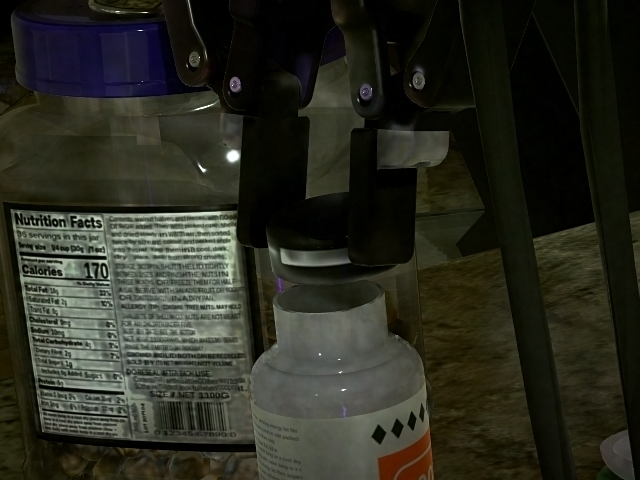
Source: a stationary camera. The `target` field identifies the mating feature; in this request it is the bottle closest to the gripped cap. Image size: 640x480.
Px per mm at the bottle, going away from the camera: 1.1

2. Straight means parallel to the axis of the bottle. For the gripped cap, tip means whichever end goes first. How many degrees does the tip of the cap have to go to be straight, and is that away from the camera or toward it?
2.2°, toward the camera

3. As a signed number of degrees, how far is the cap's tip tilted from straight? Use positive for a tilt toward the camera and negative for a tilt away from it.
-2.2°
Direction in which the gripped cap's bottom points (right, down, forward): [0.14, 0.94, 0.32]
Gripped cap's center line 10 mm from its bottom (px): x=336, y=227
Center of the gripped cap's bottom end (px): x=341, y=260

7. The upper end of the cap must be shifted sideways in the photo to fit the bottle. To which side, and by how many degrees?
Right, 2.8°
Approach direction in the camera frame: [0.10, 0.95, 0.28]
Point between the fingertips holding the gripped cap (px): x=326, y=254

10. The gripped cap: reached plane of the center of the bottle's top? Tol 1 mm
No

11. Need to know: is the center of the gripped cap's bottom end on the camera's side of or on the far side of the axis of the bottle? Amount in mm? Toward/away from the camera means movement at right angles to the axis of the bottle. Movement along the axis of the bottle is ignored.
Far side, 10 mm

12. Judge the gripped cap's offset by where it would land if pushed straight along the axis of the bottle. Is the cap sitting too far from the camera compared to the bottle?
Yes
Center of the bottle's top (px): x=328, y=295
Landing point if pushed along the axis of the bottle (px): x=343, y=283
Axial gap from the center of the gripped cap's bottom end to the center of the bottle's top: 7 mm
